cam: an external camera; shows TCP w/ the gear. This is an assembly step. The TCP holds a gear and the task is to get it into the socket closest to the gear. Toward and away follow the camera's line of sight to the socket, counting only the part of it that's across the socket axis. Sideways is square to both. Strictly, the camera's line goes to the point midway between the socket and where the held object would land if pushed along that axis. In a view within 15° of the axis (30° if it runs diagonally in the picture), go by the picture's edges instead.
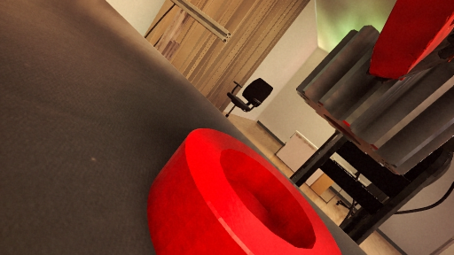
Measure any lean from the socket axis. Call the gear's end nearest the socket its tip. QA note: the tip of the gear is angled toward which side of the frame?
Left
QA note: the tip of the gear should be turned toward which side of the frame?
Right
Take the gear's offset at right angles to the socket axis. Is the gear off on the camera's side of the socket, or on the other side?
the other side
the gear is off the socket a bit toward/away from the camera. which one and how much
away, 4.1 mm
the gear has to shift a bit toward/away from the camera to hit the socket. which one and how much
toward, 4.1 mm
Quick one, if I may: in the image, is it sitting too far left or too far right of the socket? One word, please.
right
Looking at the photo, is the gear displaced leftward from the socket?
No
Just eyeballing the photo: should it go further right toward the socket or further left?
It should go further left.
